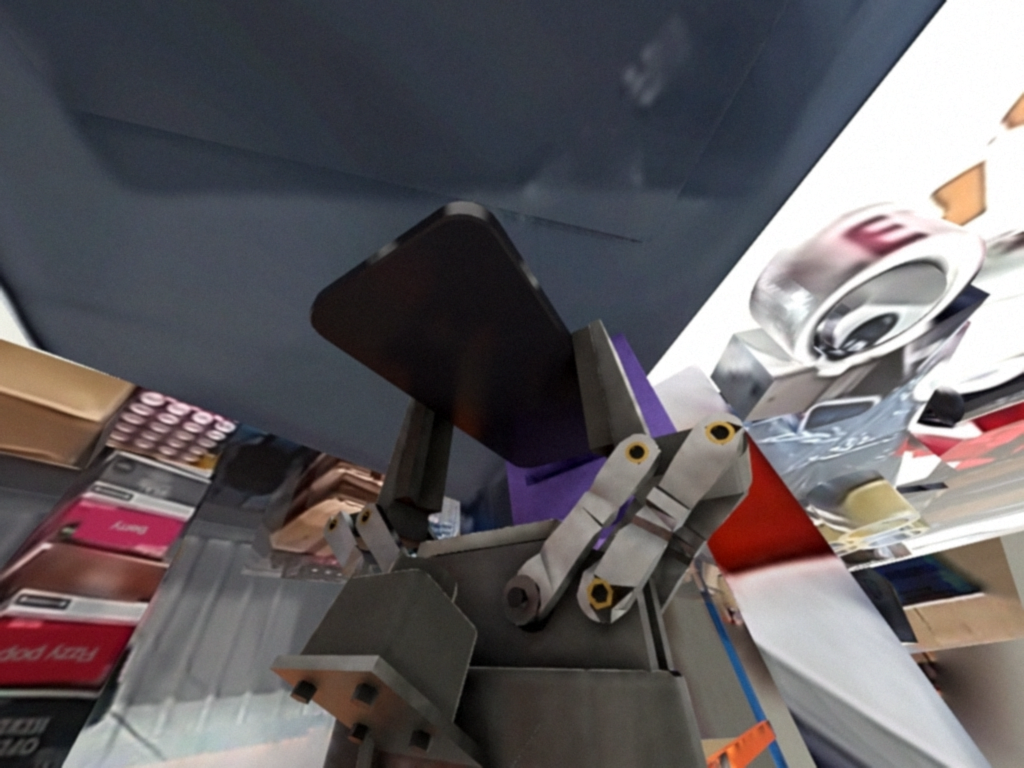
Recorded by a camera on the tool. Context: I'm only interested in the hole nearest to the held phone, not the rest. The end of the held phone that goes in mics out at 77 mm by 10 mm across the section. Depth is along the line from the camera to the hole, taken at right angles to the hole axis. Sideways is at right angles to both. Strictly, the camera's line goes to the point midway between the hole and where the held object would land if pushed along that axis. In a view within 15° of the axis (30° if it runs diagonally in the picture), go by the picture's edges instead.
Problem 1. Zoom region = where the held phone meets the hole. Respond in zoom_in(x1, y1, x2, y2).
zoom_in(220, 180, 680, 640)
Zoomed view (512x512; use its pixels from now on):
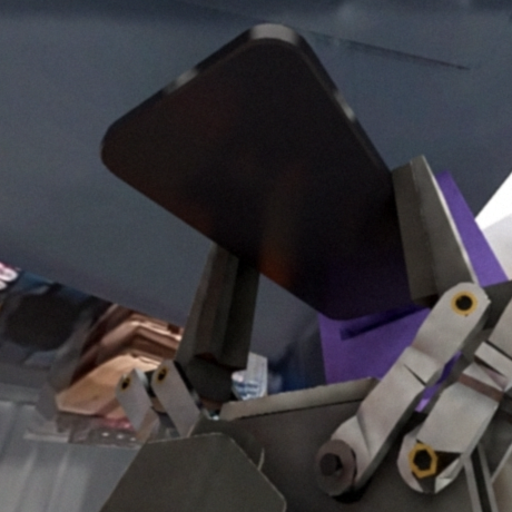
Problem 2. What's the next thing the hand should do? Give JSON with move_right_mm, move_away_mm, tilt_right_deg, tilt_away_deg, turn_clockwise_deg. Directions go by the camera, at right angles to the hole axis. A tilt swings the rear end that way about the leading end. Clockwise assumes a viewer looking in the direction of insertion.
{"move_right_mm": -1.7, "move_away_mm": -0.3, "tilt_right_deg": 1, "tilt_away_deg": 2, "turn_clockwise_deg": -8}
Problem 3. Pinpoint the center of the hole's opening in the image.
(397, 310)
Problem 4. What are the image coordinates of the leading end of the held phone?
(392, 302)
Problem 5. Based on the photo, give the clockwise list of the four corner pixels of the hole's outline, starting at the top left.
(338, 324), (457, 276), (464, 293), (341, 342)
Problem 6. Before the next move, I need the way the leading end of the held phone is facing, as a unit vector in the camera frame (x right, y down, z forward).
[0.51, 0.51, 0.69]
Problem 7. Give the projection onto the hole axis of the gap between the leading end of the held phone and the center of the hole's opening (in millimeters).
9 mm
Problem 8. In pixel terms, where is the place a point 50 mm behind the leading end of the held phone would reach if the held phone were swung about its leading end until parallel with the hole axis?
(351, 260)
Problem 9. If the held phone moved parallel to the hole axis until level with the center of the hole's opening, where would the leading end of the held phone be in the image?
(398, 308)
